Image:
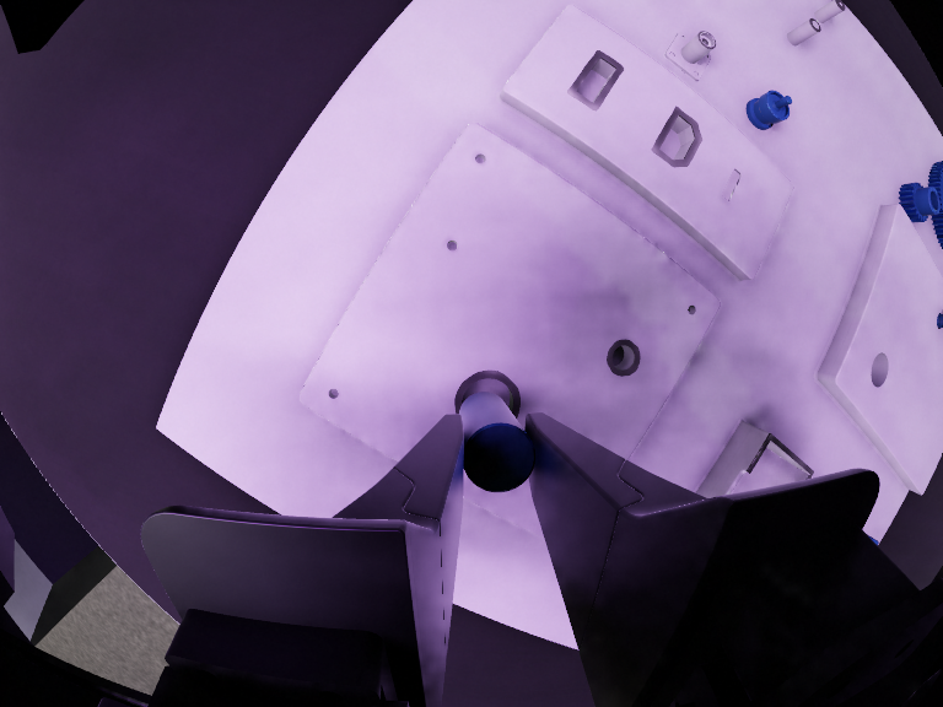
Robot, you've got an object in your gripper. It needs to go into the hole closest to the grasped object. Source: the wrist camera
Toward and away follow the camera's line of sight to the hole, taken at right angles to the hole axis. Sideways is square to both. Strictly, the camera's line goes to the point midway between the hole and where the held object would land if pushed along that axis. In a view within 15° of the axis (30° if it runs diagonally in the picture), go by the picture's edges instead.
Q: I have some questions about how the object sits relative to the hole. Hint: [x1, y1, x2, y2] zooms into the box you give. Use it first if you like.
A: [410, 350, 590, 530]
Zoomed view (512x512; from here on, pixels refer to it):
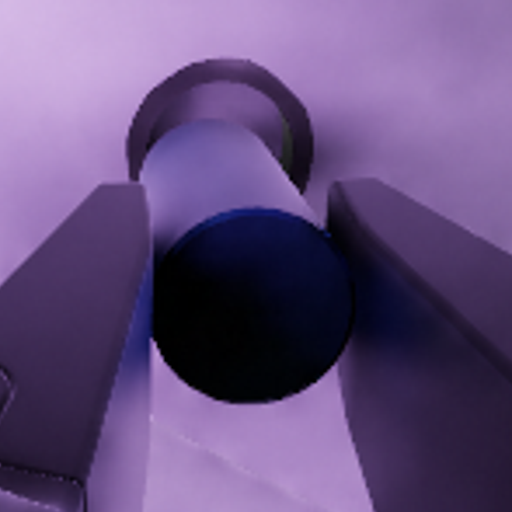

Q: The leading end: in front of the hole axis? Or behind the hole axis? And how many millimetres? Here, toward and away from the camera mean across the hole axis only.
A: behind, 2.4 mm

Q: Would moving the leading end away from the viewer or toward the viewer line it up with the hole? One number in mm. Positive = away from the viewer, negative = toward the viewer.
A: -2.4

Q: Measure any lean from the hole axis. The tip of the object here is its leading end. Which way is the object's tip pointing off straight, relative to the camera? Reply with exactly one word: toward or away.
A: away

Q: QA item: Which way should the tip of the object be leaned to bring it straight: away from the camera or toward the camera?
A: The tip should be leaned 4.8° toward the camera.
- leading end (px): (208, 187)
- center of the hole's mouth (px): (220, 154)
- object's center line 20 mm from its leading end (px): (223, 226)
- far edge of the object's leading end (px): (235, 250)
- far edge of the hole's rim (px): (247, 219)
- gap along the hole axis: 2.4 mm
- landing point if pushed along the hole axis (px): (206, 182)
